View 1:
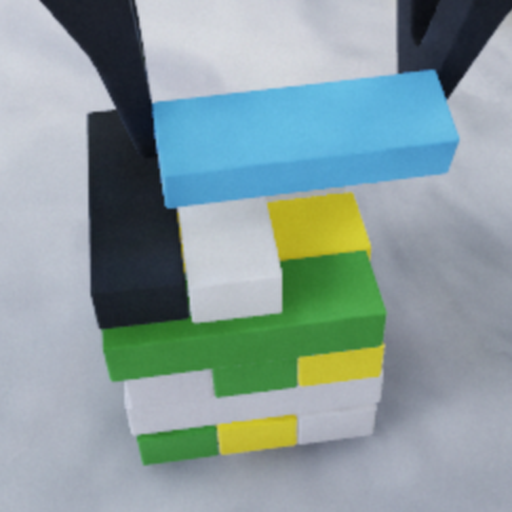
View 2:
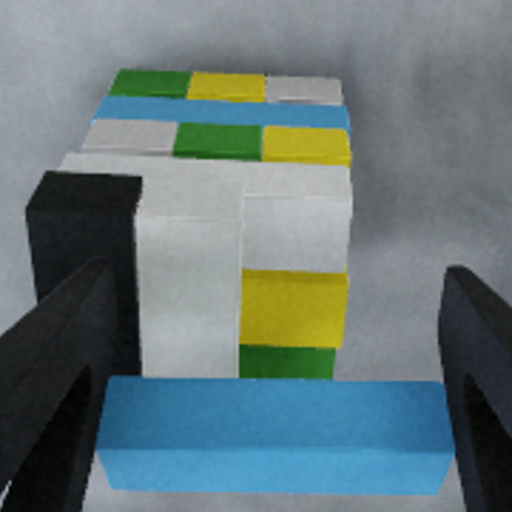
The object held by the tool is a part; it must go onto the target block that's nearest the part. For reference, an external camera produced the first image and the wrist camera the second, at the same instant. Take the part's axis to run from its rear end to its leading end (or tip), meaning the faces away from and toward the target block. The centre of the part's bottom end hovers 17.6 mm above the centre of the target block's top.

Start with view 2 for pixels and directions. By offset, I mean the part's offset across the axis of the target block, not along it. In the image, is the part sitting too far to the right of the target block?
No
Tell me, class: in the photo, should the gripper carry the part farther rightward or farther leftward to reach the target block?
It should carry it farther rightward.
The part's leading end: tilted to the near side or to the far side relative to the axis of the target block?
near side
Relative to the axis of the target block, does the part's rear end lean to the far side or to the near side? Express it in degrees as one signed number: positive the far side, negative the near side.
+13
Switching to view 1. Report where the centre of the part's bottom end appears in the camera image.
(300, 155)
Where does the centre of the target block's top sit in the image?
(313, 223)
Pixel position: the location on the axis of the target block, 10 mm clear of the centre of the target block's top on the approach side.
(315, 185)
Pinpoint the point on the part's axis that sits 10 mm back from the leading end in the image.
(304, 120)
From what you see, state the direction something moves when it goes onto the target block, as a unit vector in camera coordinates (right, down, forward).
[0.04, 0.69, 0.73]
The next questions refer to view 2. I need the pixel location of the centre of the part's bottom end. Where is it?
(275, 401)
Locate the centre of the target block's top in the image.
(292, 316)
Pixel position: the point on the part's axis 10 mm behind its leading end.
(274, 472)
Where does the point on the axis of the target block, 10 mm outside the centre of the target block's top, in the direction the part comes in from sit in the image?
(292, 362)
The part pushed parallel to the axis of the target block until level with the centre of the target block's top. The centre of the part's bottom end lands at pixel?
(276, 314)
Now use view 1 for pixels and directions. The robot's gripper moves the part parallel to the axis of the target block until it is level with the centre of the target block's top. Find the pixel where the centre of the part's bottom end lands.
(299, 225)
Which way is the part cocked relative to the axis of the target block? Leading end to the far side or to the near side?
far side
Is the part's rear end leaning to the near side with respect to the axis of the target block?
yes
